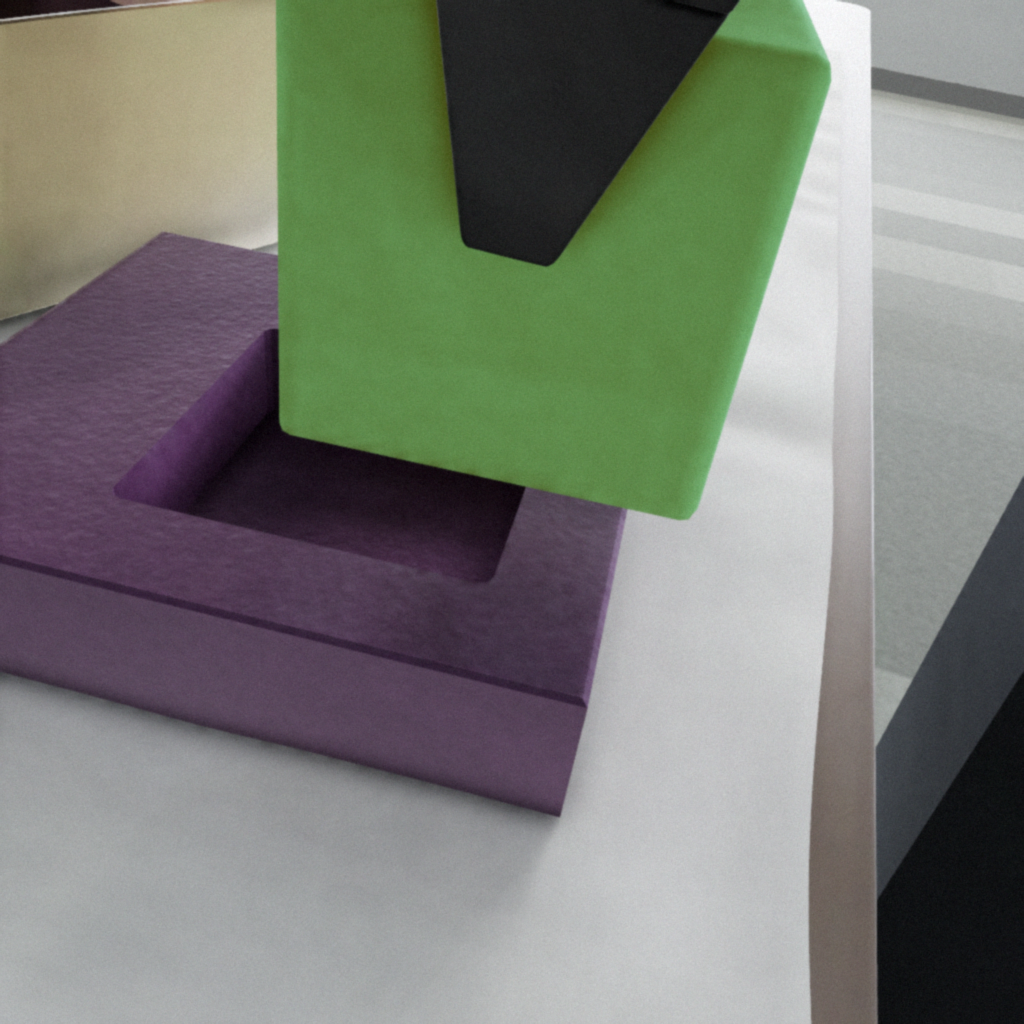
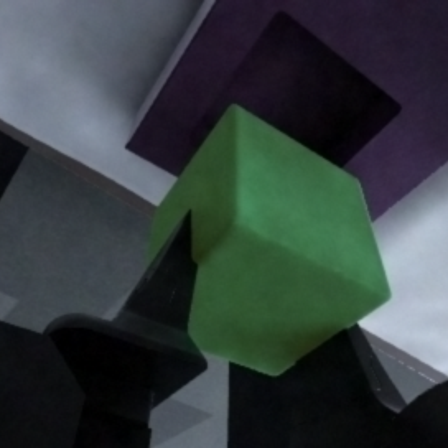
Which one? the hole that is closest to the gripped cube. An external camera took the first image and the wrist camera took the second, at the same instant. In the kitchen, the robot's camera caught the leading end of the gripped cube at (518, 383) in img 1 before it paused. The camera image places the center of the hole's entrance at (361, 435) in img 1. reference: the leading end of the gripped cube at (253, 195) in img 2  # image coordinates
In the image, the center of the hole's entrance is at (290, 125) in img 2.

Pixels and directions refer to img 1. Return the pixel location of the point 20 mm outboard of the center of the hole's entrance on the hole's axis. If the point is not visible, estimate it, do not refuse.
(365, 333)

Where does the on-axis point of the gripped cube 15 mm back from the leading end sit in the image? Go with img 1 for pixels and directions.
(531, 298)

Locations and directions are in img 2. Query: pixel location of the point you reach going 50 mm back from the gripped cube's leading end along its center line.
(257, 291)

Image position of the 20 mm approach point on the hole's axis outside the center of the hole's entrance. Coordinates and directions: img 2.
(294, 153)

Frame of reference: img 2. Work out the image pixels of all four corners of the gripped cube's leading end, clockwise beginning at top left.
(232, 99), (359, 178), (268, 263), (154, 210)

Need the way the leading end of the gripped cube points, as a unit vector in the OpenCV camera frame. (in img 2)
[0.01, -0.74, 0.67]

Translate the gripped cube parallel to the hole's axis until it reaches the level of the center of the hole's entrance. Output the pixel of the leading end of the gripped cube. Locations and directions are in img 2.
(252, 171)

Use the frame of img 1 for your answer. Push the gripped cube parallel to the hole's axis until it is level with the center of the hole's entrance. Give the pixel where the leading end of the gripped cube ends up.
(506, 465)

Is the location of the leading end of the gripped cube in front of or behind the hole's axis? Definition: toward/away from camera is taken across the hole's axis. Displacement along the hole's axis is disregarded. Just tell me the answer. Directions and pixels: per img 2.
Behind

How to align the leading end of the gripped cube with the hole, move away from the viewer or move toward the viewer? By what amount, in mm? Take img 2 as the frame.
Toward, 19.7 mm

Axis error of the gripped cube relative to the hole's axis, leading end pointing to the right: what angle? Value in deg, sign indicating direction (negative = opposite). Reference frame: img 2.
0

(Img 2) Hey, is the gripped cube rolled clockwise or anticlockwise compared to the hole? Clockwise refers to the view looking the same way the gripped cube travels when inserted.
Anticlockwise

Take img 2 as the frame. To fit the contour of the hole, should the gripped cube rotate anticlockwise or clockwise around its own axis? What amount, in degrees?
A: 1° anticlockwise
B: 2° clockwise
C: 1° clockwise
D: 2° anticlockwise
B

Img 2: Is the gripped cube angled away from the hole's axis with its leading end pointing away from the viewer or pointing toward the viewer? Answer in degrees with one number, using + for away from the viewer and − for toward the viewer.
-1

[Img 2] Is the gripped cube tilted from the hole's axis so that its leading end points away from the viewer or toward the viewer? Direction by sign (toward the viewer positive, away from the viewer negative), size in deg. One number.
1

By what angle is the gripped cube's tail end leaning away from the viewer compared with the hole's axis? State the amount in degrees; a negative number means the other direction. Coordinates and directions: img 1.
1
